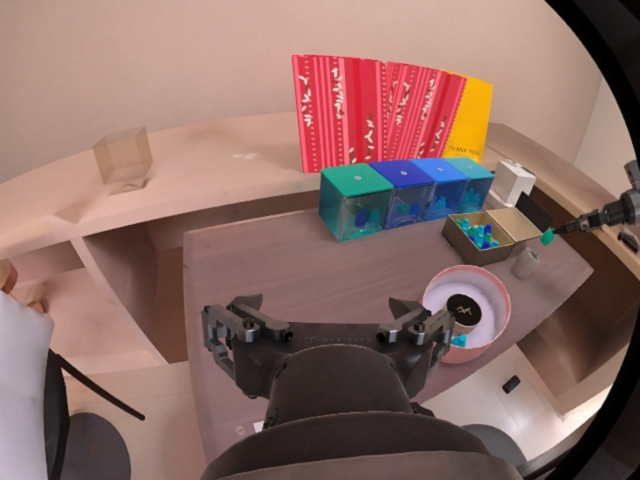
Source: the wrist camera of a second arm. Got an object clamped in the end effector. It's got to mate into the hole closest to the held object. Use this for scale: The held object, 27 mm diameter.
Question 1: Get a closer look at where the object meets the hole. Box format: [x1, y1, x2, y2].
[490, 190, 590, 290]
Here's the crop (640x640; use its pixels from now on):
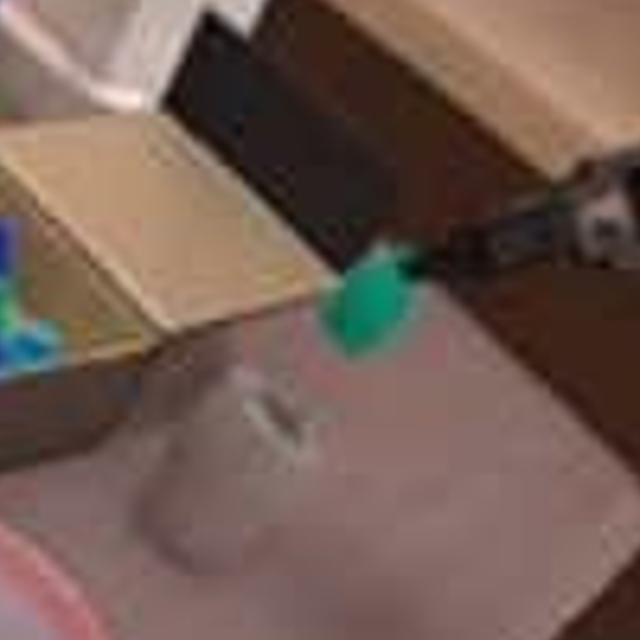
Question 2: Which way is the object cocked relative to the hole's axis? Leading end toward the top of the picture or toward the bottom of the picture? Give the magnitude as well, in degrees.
up, 2 degrees
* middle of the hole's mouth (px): (278, 415)
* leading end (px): (338, 335)
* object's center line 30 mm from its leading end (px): (394, 278)
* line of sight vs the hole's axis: 75 degrees
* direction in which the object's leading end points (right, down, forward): [-0.36, 0.65, 0.67]
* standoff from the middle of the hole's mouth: 37 mm
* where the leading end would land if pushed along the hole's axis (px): (271, 404)
